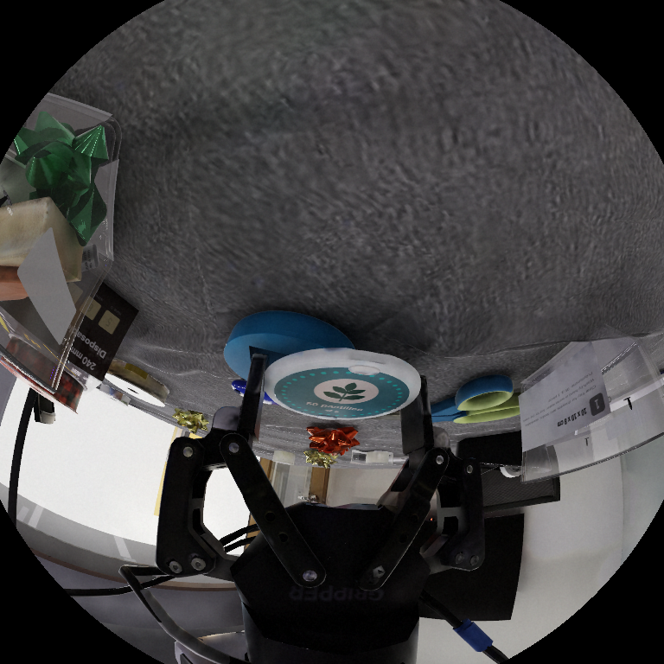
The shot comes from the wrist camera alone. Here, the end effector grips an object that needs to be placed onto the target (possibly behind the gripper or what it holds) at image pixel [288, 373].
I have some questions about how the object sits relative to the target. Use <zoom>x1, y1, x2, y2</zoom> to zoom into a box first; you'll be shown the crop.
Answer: <zoom>130, 130, 540, 540</zoom>
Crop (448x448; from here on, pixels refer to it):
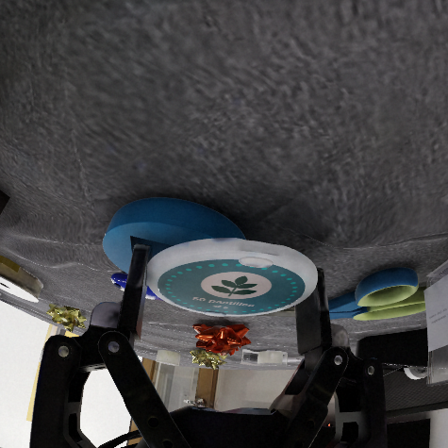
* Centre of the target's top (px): (173, 265)
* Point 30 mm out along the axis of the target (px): (161, 320)
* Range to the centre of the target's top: 14.8 cm

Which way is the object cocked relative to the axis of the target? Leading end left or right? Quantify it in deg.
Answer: Left, 4.3°

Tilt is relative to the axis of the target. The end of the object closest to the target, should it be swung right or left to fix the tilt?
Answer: It should be swung right.

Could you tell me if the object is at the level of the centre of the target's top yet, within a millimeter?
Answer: No

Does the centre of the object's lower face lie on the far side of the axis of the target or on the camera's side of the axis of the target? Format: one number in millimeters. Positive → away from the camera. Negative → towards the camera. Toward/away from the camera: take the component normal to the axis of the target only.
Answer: -16

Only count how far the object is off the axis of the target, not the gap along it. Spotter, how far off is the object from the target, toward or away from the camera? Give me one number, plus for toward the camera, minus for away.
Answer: +16 mm
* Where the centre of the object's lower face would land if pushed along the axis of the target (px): (233, 262)
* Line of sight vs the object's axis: 66.7°
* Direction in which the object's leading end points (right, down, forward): [0.04, -0.81, 0.59]

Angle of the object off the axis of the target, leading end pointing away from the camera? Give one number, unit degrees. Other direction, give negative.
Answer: 1.2

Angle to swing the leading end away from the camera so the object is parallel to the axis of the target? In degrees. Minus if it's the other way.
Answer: -1.2
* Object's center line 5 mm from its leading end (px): (231, 292)
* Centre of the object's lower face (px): (231, 282)
